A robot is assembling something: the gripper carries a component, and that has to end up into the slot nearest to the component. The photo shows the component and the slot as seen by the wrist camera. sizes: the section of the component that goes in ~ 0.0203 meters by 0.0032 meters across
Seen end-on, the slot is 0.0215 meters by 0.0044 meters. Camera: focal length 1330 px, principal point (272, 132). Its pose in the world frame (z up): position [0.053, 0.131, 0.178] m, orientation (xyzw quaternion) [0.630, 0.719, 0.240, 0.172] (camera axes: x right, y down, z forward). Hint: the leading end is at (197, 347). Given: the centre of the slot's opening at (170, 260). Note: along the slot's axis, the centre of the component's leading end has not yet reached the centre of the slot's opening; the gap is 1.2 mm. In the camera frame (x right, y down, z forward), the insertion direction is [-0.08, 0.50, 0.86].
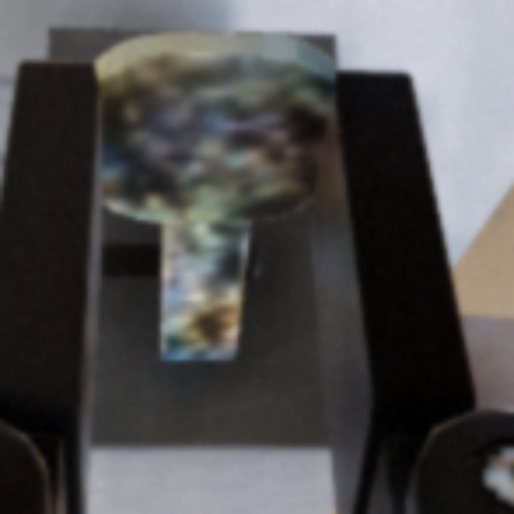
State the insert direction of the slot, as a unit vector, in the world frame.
[0.90, 0.08, -0.44]
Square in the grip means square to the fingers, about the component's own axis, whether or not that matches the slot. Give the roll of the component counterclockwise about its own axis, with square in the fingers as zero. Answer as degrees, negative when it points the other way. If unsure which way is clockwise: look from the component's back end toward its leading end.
2
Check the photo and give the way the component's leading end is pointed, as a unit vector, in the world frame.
[0.94, 0.08, -0.33]
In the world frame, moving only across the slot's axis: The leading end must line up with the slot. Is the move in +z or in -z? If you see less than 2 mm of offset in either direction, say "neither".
-z
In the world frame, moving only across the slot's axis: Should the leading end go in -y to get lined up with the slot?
Yes
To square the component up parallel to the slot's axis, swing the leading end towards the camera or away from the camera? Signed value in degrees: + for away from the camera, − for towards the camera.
7
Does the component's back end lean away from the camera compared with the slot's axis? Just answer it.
Yes
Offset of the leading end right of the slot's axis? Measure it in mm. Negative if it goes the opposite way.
3.8
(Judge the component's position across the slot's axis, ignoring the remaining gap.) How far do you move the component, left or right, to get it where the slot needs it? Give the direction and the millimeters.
3.8 mm left
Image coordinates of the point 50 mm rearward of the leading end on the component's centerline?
(218, 71)
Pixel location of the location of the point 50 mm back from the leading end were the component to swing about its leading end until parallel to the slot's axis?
(217, 129)
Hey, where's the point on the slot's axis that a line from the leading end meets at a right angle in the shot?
(171, 256)
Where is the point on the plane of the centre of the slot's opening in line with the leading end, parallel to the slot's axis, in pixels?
(197, 351)
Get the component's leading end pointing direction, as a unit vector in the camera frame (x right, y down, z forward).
[-0.08, 0.60, 0.80]
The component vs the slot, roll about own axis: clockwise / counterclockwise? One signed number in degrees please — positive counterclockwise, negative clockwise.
2
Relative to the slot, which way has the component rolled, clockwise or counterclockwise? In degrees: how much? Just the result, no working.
Counterclockwise, 2°
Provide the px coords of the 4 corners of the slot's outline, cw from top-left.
(81, 242), (260, 245), (260, 278), (79, 276)
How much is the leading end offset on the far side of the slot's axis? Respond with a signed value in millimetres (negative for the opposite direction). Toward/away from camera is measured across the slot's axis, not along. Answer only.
-11.3
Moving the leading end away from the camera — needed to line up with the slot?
Yes
